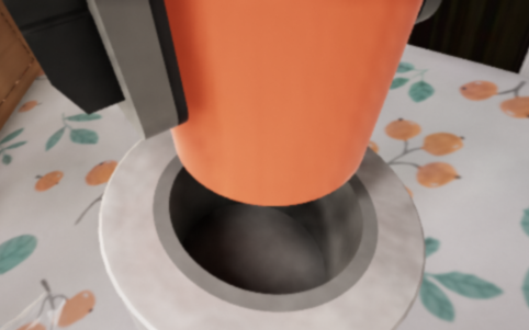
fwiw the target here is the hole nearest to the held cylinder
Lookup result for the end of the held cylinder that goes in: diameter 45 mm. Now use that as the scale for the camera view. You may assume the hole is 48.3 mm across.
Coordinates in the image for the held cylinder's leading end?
(268, 133)
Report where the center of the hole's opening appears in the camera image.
(267, 202)
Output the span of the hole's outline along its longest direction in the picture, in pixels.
197 px
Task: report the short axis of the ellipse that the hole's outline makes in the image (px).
154 px
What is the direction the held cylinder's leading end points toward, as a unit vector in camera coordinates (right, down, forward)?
[0.02, 0.55, 0.83]
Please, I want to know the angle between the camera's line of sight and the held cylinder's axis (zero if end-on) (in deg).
48.1°
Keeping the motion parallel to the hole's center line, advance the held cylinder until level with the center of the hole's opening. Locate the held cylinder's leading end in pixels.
(261, 168)
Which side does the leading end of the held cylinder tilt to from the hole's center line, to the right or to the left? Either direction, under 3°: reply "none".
right
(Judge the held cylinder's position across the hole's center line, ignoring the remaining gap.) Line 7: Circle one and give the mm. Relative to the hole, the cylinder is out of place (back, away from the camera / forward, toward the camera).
Back, away from the camera, 10.9 mm
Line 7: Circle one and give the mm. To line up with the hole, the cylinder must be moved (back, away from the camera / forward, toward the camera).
Forward, toward the camera, 10.9 mm
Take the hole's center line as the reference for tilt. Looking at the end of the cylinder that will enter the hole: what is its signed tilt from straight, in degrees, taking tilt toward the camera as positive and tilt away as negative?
-2.4°
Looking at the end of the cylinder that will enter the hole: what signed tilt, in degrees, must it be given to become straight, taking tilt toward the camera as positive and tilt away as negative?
2.4°
